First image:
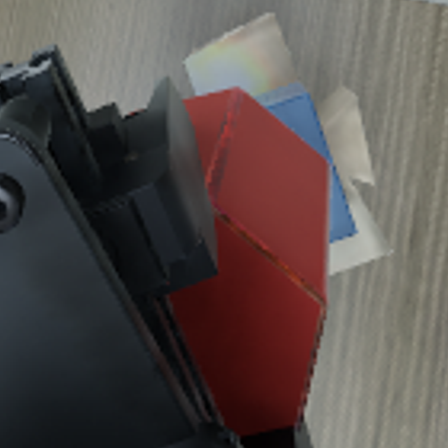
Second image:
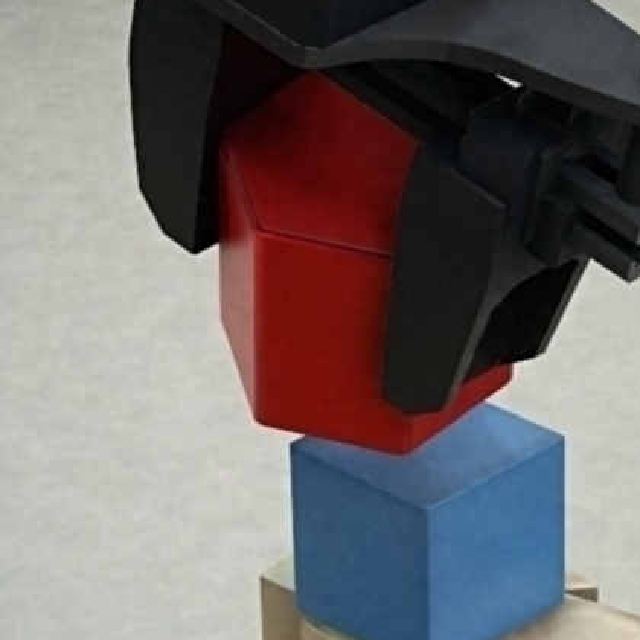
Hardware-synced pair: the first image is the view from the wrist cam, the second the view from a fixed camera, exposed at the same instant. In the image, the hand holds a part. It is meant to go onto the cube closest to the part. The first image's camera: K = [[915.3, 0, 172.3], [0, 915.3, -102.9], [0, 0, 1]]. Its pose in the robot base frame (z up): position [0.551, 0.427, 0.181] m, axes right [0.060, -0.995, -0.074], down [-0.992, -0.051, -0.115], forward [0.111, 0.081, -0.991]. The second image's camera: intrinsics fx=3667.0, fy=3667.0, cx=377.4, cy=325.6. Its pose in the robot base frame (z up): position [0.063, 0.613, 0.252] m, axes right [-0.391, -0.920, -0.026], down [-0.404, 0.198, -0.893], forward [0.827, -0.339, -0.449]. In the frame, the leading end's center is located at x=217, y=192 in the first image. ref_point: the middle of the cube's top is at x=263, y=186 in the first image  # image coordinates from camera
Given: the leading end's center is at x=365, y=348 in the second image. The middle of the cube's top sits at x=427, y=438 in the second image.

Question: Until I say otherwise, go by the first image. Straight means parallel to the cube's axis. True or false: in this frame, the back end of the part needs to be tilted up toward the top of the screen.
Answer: True
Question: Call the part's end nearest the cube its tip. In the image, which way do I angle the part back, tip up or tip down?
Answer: Tip down
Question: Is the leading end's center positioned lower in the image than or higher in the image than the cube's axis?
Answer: higher
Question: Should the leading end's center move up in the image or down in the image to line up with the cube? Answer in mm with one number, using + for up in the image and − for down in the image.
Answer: -1.9
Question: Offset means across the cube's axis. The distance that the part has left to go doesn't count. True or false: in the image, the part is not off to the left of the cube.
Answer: False
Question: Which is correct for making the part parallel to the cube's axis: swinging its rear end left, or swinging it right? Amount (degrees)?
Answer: right, 6 degrees
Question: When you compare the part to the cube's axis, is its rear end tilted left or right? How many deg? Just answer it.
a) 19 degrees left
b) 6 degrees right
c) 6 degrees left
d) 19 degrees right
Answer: c
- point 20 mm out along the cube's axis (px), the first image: x=266, y=207
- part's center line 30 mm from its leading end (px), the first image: x=192, y=291
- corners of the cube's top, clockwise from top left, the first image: x=169, y=138, x=309, y=91, x=360, y=234, x=216, y=282
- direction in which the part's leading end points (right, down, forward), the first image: [0.18, -0.21, 0.96]
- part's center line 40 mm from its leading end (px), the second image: x=370, y=154
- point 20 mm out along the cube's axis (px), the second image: x=424, y=321
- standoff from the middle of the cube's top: 16.7 mm
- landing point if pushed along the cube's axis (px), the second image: x=368, y=447
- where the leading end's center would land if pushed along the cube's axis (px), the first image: x=219, y=175
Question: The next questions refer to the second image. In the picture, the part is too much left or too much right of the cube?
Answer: Too much left
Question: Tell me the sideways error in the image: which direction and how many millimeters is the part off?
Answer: Left, 8.9 mm
